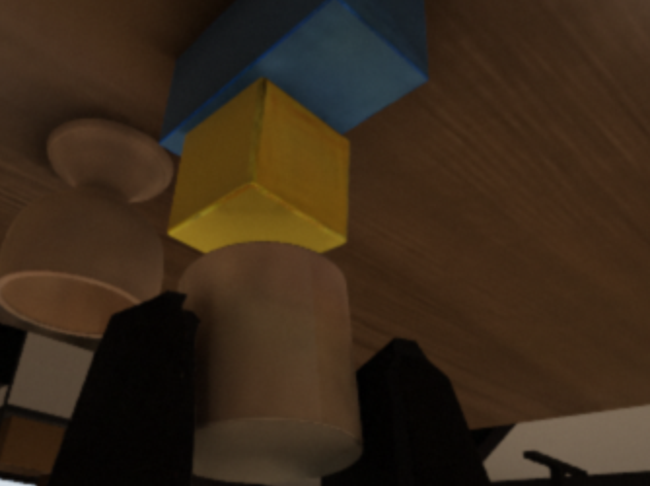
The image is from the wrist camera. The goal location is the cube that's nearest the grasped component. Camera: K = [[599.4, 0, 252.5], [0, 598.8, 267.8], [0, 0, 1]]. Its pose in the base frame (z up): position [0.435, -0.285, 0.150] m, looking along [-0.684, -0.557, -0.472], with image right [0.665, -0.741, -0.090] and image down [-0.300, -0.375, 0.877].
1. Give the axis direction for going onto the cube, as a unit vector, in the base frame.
[0.00, 0.00, -1.00]

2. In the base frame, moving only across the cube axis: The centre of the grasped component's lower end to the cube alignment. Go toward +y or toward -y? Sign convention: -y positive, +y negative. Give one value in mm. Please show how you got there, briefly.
Move to the right ≈ -2.3 mm, along [0.64, -0.77, 0.00]
Move away from the viewer ≈ 17.2 mm, along [-0.77, -0.64, 0.00]
y: -2.3 × -0.77 + 17.2 × -0.64 = -9.2 mm
Answer: 9.2

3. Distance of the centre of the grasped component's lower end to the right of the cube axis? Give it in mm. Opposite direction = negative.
2.3

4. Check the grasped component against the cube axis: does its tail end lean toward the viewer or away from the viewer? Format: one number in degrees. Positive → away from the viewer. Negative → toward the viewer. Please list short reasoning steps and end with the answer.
Leading end at (262, 290)
20 mm back along its center line: (263, 394)
If it were straight, that would be at (252, 399)
The difference has a component of 4.4 px toward the viewer
At about 1.74 px/mm, that's 4.4 / 1.74 = 2.5 mm
Its tail end leans asin(2.5 / 20) = 7° that way, so its leading end points away from the viewer
Answer: -7

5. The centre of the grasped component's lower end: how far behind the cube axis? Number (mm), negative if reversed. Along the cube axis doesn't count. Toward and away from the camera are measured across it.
-17.2

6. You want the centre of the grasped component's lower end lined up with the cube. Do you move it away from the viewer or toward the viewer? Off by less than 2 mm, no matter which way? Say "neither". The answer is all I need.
away

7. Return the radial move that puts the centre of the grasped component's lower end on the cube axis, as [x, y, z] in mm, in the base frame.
[-14.7, -9.2, 0.0]

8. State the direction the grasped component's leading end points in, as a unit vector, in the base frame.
[-0.15, -0.01, -0.99]

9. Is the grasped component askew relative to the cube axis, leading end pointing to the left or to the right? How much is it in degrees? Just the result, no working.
left, 5 degrees

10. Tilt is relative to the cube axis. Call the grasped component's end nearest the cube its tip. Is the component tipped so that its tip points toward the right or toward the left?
Its tip points toward the left.
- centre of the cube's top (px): (255, 238)
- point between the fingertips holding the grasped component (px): (268, 339)
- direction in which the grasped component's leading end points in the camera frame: [0.00, -0.82, 0.58]
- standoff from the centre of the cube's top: 21.0 mm
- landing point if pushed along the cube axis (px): (271, 195)
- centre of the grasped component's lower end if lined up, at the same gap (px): (246, 326)
